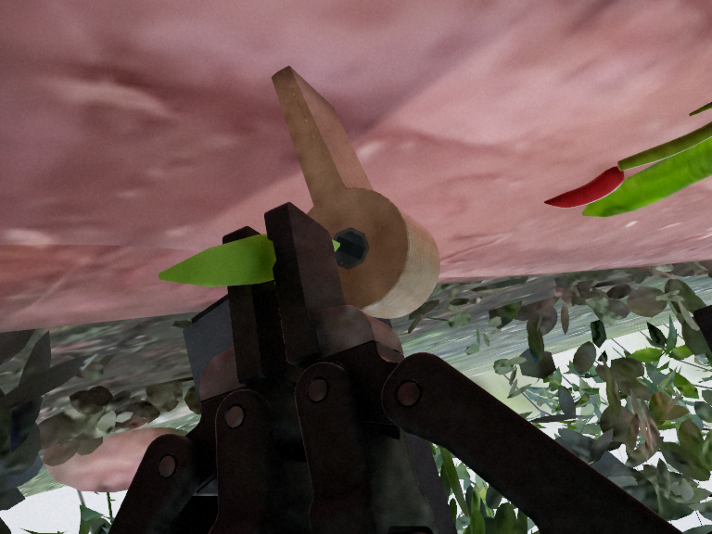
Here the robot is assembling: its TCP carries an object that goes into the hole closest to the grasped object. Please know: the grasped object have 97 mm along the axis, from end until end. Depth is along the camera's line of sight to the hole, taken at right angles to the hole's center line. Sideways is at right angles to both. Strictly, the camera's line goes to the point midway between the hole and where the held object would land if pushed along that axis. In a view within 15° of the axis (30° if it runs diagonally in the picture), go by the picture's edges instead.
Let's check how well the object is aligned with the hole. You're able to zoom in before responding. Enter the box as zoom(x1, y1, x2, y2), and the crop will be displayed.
zoom(310, 190, 410, 290)
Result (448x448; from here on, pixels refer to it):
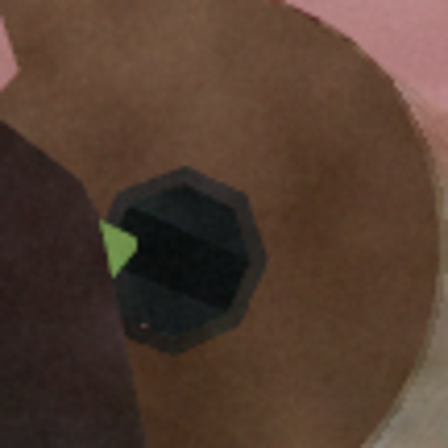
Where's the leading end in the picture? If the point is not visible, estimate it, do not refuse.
(131, 243)
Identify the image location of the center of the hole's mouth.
(175, 260)
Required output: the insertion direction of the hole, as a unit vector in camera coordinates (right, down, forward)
[0.38, 0.14, 0.92]
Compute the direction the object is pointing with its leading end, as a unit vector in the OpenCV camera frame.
[0.29, -0.10, 0.95]
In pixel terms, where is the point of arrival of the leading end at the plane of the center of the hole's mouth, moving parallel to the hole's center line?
(194, 271)
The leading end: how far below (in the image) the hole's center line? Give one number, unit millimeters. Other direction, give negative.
0.1
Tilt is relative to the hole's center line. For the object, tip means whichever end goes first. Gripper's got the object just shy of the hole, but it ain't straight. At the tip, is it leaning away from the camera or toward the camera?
Away
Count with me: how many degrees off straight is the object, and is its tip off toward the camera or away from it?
10.5 degrees, away from the camera.
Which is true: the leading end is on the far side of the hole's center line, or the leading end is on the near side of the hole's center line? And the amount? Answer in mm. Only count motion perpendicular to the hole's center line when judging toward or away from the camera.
1.8 mm to the near side
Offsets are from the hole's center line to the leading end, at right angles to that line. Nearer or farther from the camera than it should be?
nearer
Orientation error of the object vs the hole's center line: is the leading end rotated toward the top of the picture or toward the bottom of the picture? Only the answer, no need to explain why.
up
